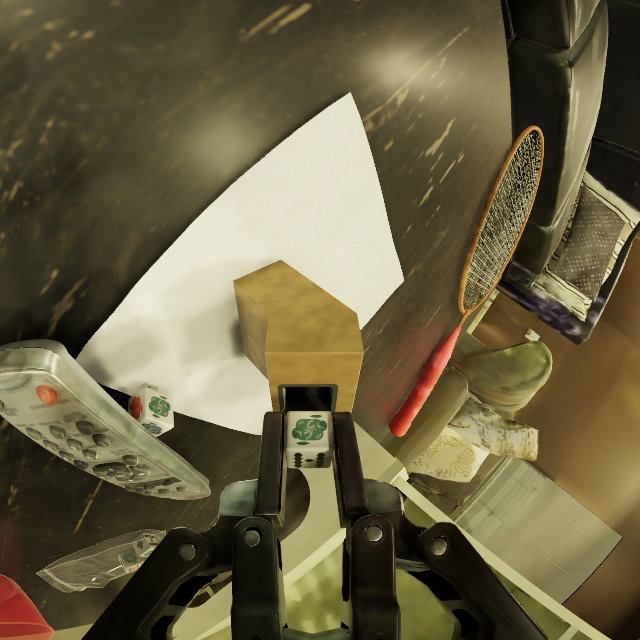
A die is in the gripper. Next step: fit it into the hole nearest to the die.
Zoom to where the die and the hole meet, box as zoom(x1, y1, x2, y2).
zoom(230, 360, 370, 500)
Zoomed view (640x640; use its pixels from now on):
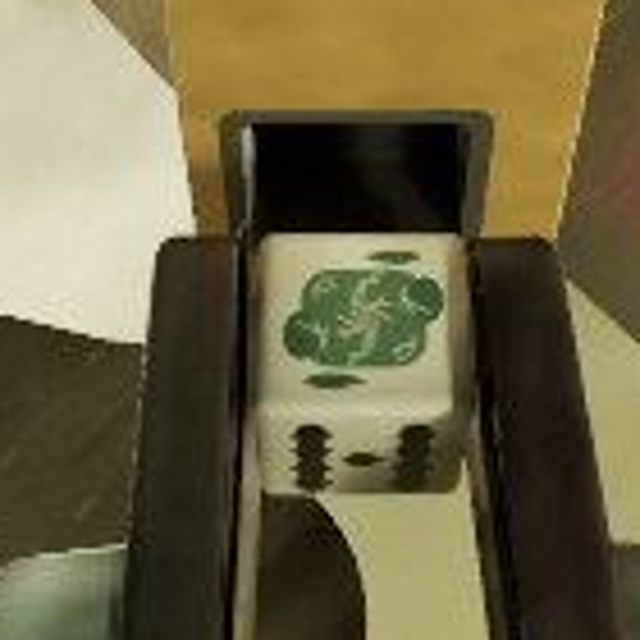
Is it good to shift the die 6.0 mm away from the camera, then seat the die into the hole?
Yes. It's already straight, so go ahead.
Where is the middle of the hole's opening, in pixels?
(355, 188)
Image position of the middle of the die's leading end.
(360, 280)
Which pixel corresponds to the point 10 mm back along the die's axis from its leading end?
(363, 389)
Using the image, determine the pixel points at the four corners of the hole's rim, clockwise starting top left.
(240, 124), (473, 123), (459, 243), (251, 244)
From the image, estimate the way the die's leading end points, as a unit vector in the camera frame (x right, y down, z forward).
[-0.04, -0.66, 0.75]
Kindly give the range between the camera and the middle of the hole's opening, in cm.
13.6 cm
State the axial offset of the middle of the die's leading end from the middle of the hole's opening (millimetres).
13.0
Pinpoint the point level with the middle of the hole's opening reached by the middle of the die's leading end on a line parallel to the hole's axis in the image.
(358, 149)
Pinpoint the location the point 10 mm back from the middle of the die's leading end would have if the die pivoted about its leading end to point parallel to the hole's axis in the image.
(363, 390)
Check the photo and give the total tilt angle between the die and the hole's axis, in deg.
2
